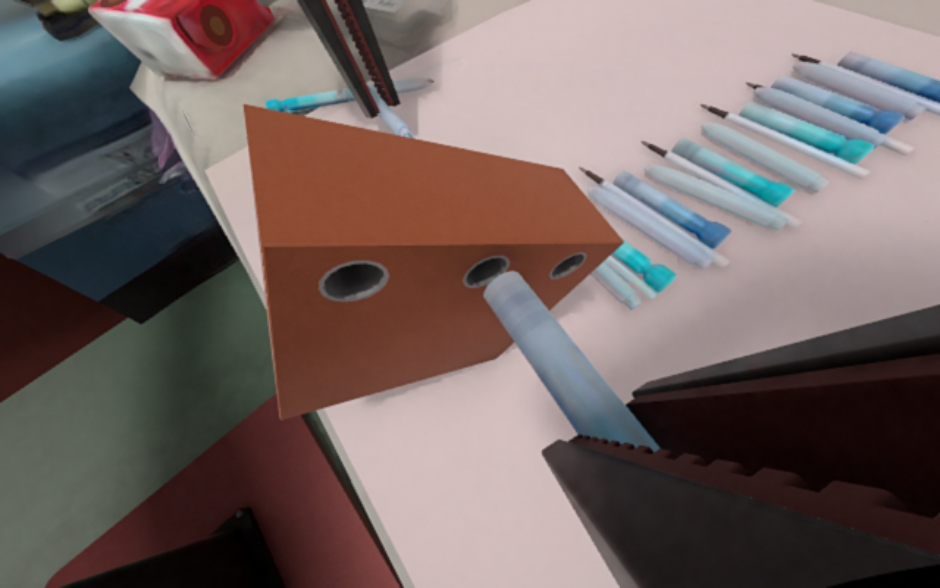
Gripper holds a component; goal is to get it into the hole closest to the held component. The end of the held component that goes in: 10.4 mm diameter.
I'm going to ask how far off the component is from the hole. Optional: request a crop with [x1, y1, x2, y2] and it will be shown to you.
[370, 190, 640, 460]
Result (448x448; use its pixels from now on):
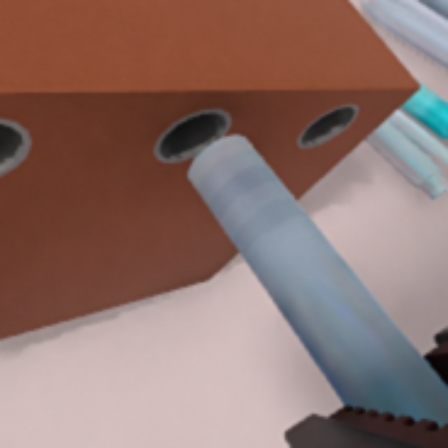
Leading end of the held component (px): [218, 160]
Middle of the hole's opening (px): [193, 137]
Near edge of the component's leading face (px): [209, 144]
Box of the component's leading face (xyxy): [188, 134, 247, 184]
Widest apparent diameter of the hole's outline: 74 px
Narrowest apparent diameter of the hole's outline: 35 px
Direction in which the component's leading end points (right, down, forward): [-0.48, -0.72, 0.50]
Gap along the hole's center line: 6 mm
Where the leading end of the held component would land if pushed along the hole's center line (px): [200, 127]

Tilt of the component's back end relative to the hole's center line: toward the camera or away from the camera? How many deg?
4° toward

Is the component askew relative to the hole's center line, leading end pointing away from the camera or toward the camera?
Away

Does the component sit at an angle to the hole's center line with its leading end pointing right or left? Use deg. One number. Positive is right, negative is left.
-7

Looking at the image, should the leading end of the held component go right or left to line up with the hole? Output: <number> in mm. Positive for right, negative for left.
-2

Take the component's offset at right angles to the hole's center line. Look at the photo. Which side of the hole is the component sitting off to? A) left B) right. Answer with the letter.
B
